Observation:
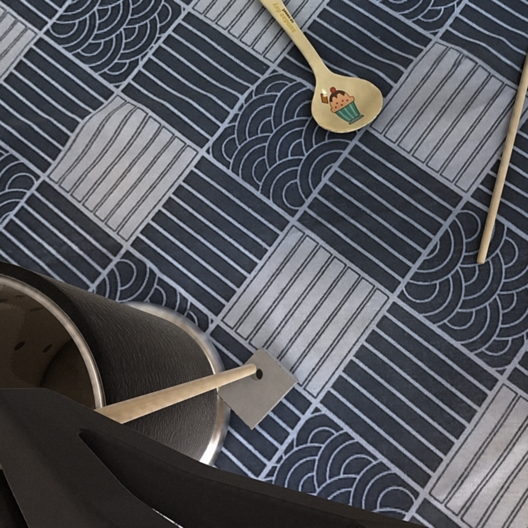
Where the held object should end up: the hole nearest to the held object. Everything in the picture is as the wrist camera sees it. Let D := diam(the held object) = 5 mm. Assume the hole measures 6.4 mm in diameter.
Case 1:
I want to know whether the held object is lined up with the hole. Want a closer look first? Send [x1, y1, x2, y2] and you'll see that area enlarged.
[200, 310, 300, 410]
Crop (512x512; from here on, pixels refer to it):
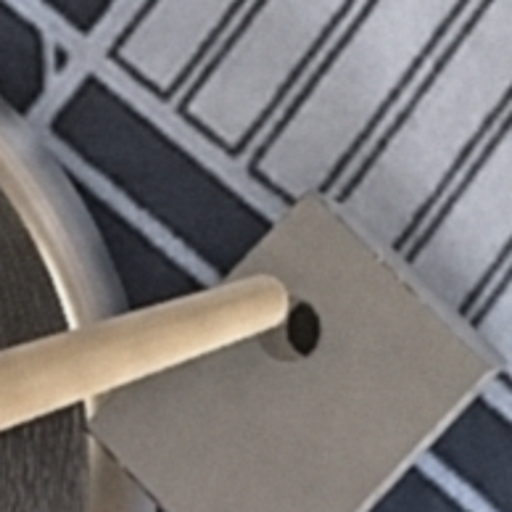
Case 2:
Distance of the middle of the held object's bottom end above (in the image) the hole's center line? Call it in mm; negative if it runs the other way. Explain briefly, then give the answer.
Leading end at x=263, y=301, hole at x=288, y=329
Gap along the axis ≈ 14.8 mm
Pushed straight in, it lands at x=281, y=302
Its miss has a component of 26.7 px up in the image
Scale that way ≈ 10.5 px/mm
Offset = 26.7 / 10.5 = 2.5 mm
Answer: 2.5
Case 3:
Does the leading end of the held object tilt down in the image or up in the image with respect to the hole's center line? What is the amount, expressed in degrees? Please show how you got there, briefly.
Leading end at x=263, y=301
50 mm back along its center line: x=118, y=350
If it were straight, that would be at x=185, y=297
The difference has a component of 52.9 px down in the image
At about 13.76 px/mm, that's 52.9 / 13.76 = 3.8 mm
Its tail end leans asin(3.8 / 50) = 4° that way, so its leading end points up in the image
Answer: Up, 4°
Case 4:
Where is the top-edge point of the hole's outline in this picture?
x=288, y=295
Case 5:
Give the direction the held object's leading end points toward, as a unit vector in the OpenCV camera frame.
[0.19, 0.12, 0.97]
